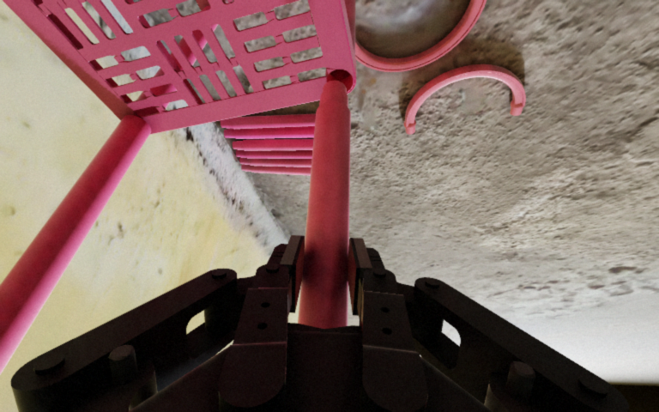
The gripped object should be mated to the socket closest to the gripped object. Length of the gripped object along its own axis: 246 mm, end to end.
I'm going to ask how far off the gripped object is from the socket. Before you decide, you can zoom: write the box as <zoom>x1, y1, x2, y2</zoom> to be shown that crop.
<zoom>270, 30, 430, 190</zoom>
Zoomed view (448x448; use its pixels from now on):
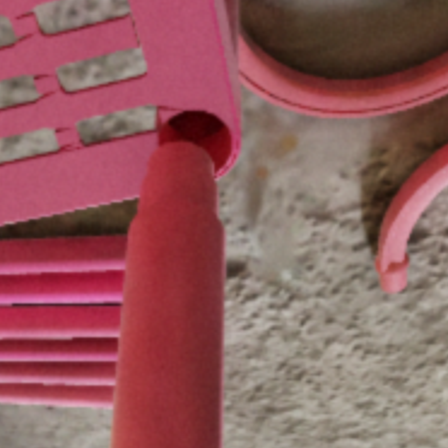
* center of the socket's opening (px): (195, 145)
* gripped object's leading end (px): (180, 169)
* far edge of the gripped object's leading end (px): (178, 195)
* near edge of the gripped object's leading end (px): (182, 141)
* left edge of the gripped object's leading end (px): (146, 167)
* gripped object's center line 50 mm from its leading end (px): (173, 316)
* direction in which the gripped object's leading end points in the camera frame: [0.04, -0.88, 0.47]
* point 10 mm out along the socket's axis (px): (194, 165)
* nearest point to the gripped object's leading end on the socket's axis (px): (192, 186)
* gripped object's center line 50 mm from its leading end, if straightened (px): (171, 293)
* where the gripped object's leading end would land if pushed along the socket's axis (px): (183, 128)
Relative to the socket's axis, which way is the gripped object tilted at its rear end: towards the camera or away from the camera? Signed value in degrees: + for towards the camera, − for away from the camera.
-8.5
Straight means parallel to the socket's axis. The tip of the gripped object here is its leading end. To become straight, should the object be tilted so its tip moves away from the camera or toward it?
It should be tilted so its tip moves away from the camera.
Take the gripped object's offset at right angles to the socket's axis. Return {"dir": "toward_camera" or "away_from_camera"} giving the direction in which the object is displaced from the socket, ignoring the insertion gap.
{"dir": "toward_camera"}
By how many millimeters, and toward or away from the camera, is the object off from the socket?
5 mm toward the camera.
